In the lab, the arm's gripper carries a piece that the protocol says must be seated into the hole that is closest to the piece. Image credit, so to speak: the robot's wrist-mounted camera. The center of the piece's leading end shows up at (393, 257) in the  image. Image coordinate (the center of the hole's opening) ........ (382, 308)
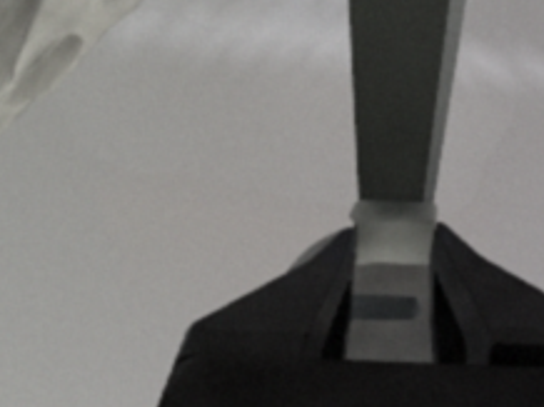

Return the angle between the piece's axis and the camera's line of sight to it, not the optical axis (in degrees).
25
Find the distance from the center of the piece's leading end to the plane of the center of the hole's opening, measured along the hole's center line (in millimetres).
29.6
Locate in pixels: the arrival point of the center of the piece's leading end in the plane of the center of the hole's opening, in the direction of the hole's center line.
(390, 308)
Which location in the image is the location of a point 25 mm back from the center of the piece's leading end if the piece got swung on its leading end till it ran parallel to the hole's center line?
(396, 203)
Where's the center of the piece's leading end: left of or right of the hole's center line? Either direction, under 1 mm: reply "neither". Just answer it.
right
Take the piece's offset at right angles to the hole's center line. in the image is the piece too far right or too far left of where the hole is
too far right
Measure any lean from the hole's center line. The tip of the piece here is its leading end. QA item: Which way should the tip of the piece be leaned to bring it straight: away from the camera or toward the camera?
The tip should be leaned 8° toward the camera.
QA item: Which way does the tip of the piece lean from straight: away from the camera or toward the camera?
The tip leans 8° away from the camera.
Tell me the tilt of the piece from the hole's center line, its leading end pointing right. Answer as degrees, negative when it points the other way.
0
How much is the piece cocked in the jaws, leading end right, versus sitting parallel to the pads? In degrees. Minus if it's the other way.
0
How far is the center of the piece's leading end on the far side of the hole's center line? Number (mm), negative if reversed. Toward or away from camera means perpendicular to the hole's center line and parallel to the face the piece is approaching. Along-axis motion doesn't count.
+0.1
